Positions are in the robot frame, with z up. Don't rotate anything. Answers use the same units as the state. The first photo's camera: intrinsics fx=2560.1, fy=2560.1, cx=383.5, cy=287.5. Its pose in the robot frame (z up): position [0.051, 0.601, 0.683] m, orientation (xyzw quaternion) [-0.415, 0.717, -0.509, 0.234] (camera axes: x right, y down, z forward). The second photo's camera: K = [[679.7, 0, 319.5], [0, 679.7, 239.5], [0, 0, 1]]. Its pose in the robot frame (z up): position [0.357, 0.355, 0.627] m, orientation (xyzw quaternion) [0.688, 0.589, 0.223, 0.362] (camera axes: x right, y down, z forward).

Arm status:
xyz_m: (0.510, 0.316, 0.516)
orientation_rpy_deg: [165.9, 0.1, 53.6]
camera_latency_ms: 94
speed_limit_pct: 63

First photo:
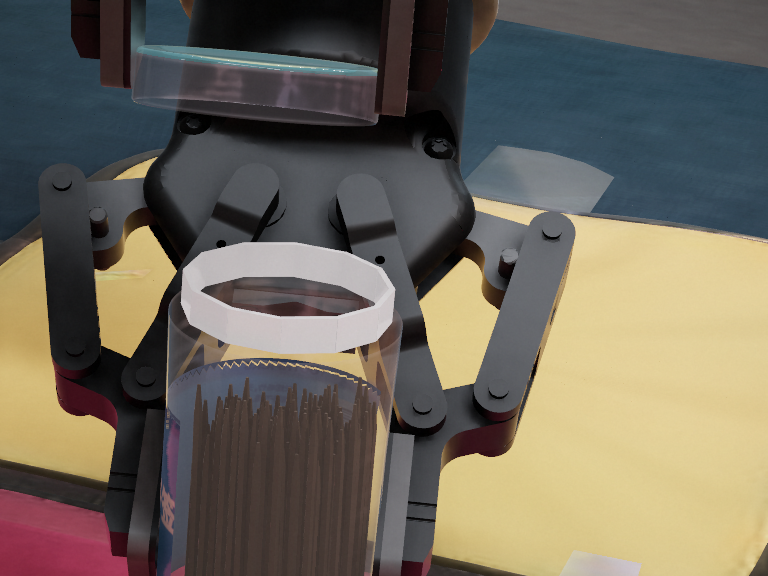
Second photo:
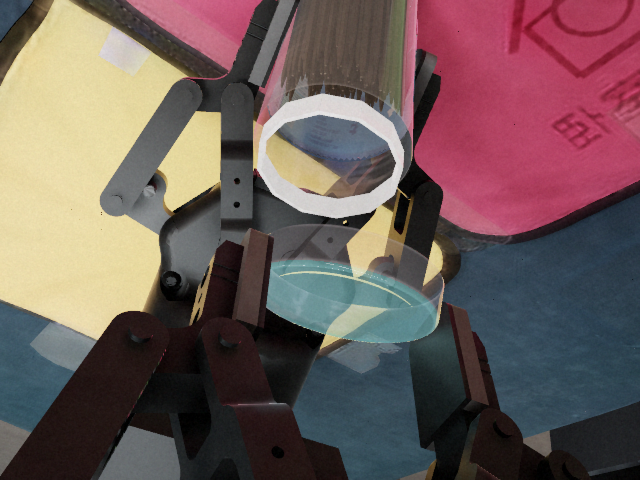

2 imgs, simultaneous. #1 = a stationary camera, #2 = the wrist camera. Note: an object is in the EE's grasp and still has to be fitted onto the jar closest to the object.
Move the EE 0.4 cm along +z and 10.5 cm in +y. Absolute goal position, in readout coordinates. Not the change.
(0.510, 0.421, 0.520)
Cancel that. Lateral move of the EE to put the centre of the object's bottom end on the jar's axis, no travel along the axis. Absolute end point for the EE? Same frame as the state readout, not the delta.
(0.507, 0.306, 0.516)
